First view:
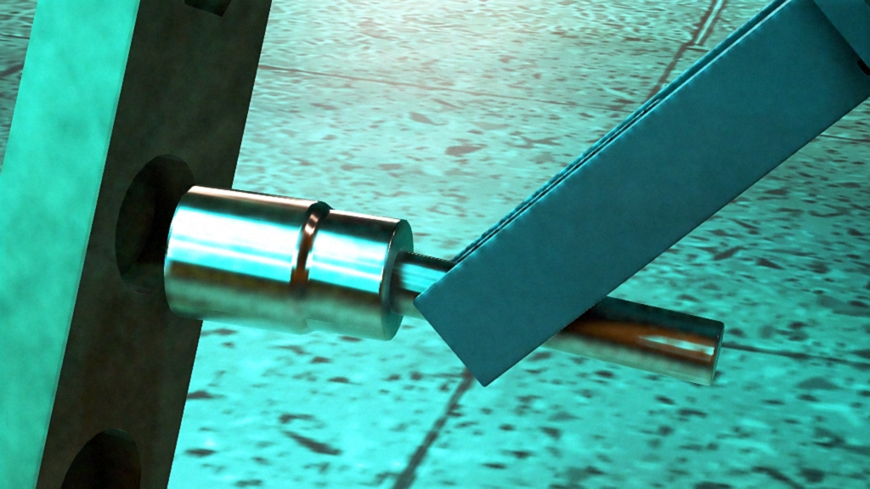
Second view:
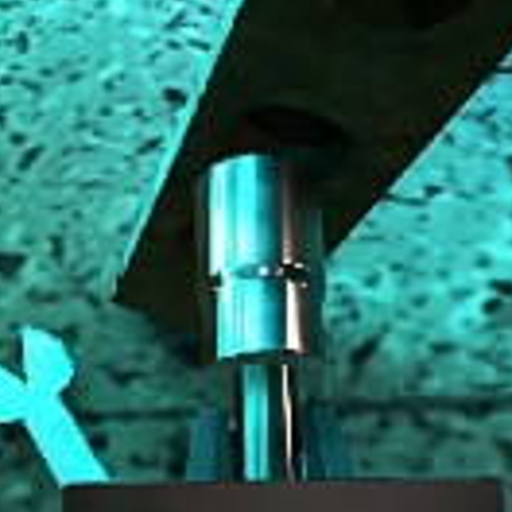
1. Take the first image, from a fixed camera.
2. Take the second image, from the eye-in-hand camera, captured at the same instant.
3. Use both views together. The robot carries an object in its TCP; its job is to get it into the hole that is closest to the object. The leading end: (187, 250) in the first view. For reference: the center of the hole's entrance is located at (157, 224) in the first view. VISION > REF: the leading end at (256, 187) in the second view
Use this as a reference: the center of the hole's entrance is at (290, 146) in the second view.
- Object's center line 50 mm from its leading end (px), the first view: (438, 286)
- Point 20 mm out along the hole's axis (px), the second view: (273, 223)
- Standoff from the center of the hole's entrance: 11 mm
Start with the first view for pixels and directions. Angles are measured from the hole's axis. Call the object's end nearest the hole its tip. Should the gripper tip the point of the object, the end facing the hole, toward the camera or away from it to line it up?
Away from it
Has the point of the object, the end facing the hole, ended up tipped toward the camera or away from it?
Toward the camera
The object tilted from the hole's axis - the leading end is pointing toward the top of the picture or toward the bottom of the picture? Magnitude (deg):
Down, 5°
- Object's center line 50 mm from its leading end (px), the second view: (268, 416)
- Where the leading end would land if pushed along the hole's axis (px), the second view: (265, 146)
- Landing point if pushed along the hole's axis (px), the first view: (141, 238)
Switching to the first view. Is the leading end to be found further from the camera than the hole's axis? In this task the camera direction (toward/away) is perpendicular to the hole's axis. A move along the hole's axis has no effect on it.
No
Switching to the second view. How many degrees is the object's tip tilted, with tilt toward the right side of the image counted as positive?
-14°
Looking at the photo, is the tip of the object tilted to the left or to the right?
To the left.
